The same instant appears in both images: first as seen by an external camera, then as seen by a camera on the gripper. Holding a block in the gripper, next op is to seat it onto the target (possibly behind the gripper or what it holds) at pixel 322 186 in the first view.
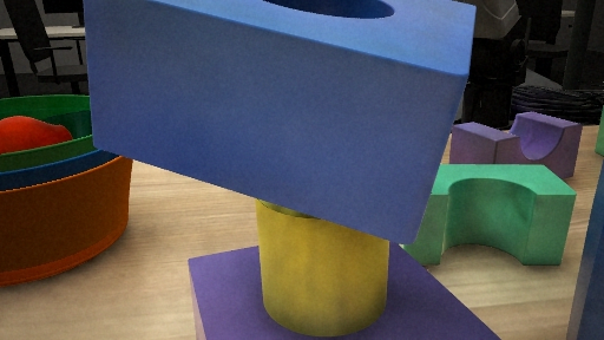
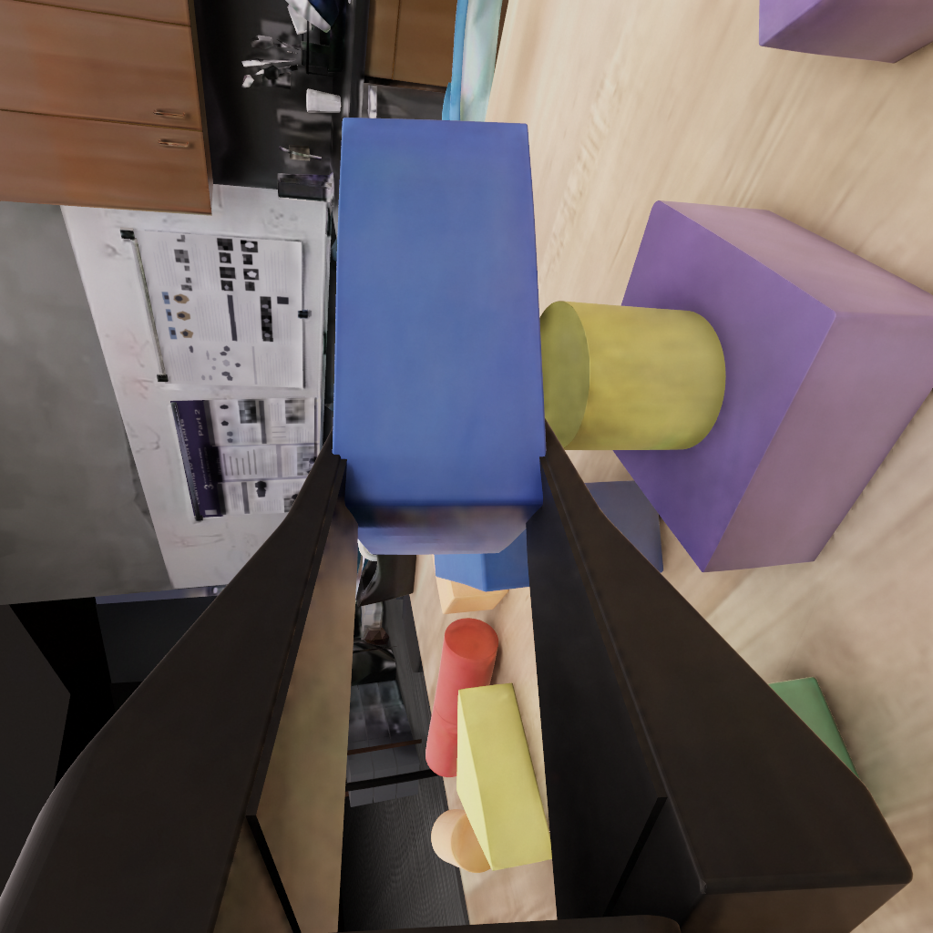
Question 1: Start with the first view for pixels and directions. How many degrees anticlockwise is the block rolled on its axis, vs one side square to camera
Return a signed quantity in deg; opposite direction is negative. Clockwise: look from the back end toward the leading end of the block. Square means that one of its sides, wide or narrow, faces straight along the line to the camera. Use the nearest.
-15

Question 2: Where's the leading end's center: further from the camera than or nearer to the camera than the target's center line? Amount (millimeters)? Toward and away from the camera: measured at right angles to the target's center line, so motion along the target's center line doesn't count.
Further, 6 mm

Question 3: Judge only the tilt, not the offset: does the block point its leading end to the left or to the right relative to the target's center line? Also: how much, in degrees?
Left, 10°

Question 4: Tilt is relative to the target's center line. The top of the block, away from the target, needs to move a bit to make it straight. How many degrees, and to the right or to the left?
10° to the left

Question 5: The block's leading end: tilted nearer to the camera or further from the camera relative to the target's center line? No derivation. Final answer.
Further

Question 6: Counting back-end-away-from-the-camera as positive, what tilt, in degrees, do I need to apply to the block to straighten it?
9 degrees
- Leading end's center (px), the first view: [297, 129]
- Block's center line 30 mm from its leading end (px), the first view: [314, 22]
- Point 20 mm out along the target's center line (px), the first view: [322, 117]
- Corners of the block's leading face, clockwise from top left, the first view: [88, 146], [233, 62], [442, 117], [413, 251]
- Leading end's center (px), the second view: [512, 376]
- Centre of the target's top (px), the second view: [554, 376]
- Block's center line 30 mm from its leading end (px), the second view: [386, 376]
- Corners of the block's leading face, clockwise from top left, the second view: [529, 117], [552, 506], [500, 555], [490, 307]
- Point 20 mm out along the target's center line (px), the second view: [481, 377]
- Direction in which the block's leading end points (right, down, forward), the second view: [1.00, -0.01, 0.07]
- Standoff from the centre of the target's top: 15 mm
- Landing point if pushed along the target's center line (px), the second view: [569, 375]
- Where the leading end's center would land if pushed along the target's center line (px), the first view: [298, 179]
